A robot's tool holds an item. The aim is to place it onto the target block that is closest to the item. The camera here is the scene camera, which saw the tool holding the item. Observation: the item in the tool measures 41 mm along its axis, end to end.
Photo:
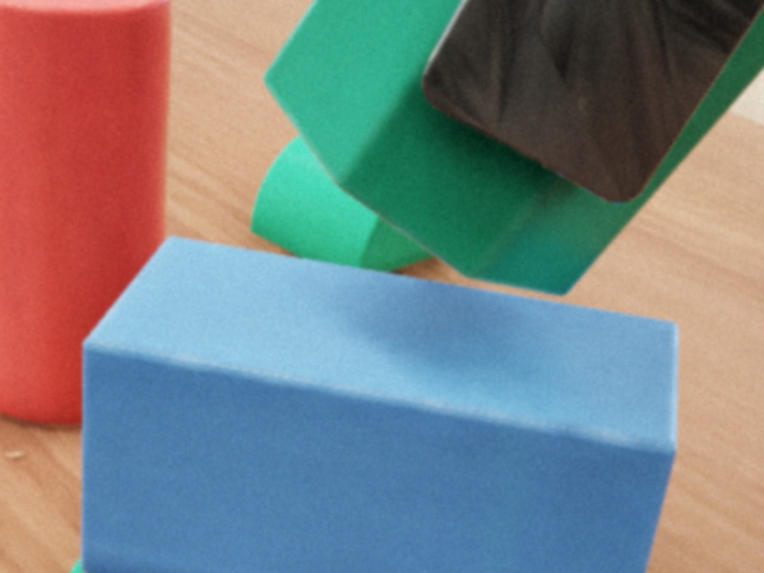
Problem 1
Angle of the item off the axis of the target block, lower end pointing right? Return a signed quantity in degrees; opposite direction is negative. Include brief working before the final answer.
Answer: Lower end at (423, 168)
10 mm back along its center line: (481, 92)
If it were straight, that would be at (435, 73)
The difference has a component of 48.2 px right
At about 9.95 px/mm, that's 48.2 / 9.95 = 4.8 mm
Its back end leans asin(4.8 / 10) = 29° that way, so its lower end points left
Answer: -29
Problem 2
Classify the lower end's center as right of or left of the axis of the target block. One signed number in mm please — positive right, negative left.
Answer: 0.8
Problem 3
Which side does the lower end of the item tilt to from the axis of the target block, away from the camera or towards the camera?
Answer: Away
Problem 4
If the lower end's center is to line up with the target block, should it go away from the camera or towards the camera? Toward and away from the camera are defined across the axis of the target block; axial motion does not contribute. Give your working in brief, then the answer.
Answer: Lower end at (423, 168), target block at (397, 328)
Gap along the axis ≈ 15.4 mm
Pushed straight on, it lands at (407, 302)
Its miss has a component of 27.8 px away from the camera
Scale that way ≈ 4.05 px/mm
Offset = 27.8 / 4.05 = 6.9 mm
Answer: Towards
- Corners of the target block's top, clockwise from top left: (167, 231), (682, 318), (679, 448), (76, 340)
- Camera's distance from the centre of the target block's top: 15.6 cm
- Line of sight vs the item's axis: 71°
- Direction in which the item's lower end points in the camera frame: [-0.56, 0.67, 0.49]
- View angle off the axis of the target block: 64°
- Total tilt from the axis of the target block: 29°
